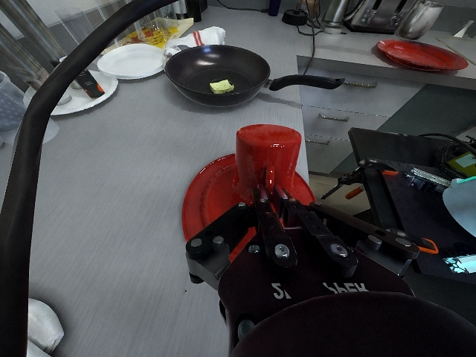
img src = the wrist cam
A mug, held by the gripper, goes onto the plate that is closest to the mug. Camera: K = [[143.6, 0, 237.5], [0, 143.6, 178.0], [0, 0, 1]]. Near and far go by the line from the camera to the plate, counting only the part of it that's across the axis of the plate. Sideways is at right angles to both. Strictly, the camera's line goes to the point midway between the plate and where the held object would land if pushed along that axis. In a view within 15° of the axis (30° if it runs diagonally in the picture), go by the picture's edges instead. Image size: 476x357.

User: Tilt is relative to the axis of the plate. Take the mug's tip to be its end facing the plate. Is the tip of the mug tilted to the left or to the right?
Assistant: The tip is tilted to the right.

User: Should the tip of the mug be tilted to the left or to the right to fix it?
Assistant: The tip should be tilted to the left.

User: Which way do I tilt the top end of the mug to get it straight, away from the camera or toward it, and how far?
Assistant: Toward the camera, 23 degrees

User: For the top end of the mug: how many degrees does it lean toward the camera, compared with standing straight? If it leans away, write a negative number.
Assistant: -23°

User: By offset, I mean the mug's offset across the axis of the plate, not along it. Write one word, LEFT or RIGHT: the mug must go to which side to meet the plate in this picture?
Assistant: LEFT

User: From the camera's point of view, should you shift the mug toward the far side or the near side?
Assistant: The near side

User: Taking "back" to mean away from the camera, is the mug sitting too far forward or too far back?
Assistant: too far back
